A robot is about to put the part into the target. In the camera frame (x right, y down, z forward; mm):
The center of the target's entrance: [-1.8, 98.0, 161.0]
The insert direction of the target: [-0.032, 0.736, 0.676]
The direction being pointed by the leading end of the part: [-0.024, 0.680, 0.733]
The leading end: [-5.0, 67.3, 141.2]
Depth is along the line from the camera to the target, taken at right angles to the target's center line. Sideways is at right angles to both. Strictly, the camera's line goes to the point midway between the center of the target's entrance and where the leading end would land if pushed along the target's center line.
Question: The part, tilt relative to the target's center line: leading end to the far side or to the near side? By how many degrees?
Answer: 5° to the far side
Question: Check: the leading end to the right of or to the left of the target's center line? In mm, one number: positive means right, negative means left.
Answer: -4
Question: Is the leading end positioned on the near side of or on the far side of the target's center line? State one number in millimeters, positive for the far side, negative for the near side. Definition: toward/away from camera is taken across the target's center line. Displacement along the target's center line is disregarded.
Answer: +6
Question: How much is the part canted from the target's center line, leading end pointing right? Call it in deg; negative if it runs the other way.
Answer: 0
